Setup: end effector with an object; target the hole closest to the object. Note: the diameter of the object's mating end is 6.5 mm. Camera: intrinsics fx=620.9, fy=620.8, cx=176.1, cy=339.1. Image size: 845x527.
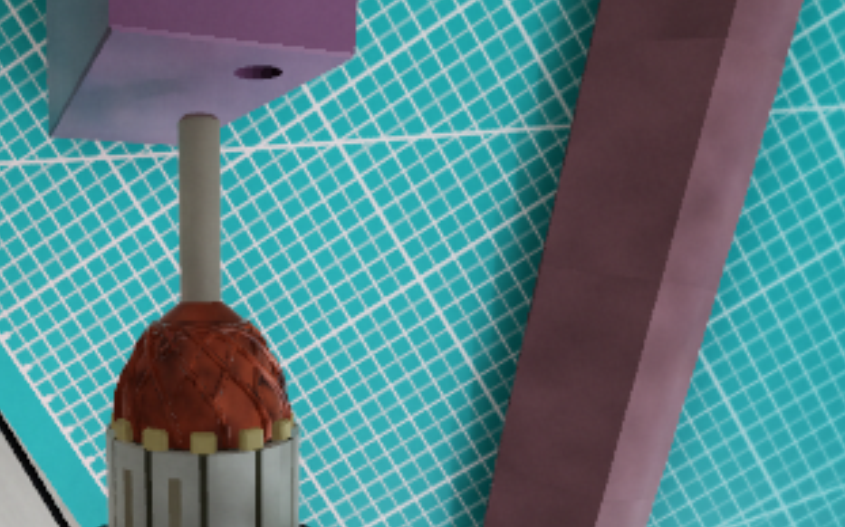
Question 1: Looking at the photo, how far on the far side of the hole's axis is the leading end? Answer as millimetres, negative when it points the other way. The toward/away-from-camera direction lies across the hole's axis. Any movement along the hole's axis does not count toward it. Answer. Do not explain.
2
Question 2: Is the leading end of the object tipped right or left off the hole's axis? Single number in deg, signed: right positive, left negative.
-1.6
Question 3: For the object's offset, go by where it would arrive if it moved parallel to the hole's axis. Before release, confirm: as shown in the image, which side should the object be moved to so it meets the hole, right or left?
Right
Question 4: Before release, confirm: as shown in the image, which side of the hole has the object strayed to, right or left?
Left
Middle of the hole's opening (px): (258, 72)
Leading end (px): (198, 116)
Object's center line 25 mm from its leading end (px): (200, 279)
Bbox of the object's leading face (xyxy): [177, 111, 220, 121]
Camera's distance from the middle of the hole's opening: 10.1 cm
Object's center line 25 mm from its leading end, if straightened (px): (196, 279)
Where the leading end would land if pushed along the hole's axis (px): (199, 77)
